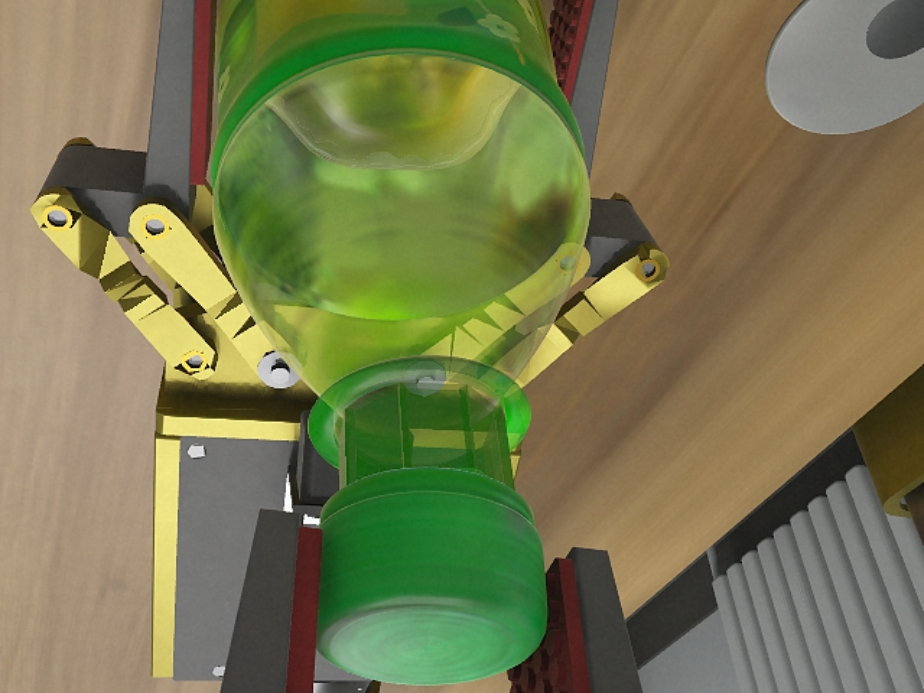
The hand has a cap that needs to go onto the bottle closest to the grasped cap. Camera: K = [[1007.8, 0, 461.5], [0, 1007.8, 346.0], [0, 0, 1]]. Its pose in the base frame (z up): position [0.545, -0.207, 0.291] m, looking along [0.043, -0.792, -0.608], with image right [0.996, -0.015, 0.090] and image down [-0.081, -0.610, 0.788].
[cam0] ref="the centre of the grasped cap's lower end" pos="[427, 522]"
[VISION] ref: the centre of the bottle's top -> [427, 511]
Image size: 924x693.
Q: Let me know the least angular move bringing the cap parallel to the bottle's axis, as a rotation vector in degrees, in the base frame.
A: [1, 4, 0]
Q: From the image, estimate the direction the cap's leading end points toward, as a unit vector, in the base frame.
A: [0.08, -0.02, -1.00]
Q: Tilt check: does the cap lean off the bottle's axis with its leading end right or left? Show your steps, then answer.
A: Leading end at [427, 522]
10 mm back along its center line: [426, 593]
If it were straight, that would be at [432, 593]
The difference has a component of 6.1 px left
At about 7.99 px/mm, that's 6.1 / 7.99 = 0.8 mm
Its tail end leans asin(0.8 / 10) = 5° that way, so its leading end points right
=> Right
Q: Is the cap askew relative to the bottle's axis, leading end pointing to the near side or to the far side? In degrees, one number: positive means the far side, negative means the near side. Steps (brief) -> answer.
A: Leading end at [427, 522]
10 mm back along its center line: [426, 593]
If it were straight, that would be at [432, 593]
The difference has a component of 0.7 px to the near side
At about 3.33 px/mm, that's 0.7 / 3.33 = 0.2 mm
Its tail end leans asin(0.2 / 10) = 1° that way, so its leading end points to the far side
=> +1
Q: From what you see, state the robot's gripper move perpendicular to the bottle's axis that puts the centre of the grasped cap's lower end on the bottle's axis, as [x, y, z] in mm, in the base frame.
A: [0.1, -3.6, 0.0]
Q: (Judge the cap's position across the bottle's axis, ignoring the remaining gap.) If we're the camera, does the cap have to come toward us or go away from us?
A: away from us
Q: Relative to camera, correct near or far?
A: Far
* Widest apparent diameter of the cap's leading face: 214 px
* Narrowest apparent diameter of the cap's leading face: 105 px
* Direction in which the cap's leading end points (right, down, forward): [-0.01, -0.78, 0.63]
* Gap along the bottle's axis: 3.5 mm
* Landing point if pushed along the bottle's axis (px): [425, 498]
